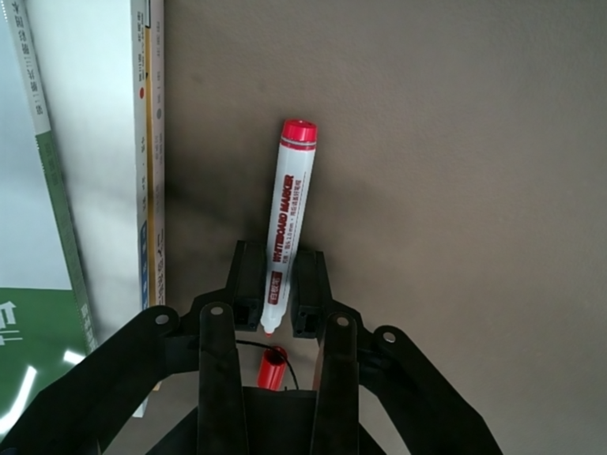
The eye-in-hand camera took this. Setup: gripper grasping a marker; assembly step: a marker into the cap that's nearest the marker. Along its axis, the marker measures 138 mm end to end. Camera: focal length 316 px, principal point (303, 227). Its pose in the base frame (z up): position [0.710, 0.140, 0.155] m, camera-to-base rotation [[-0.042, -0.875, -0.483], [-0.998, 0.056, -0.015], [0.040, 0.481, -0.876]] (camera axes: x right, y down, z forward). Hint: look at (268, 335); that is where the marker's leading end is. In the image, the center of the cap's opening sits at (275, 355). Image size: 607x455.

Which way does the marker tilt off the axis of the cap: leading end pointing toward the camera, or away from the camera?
away
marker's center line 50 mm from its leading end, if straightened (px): (282, 275)
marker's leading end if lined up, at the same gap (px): (279, 340)
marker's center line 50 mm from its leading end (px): (277, 276)
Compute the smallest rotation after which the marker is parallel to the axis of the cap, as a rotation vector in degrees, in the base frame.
[0, 1, -3]
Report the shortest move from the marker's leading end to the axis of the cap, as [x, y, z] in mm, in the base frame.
[-2.1, -7.6, 2.5]
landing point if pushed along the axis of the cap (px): (264, 351)
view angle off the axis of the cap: 40°
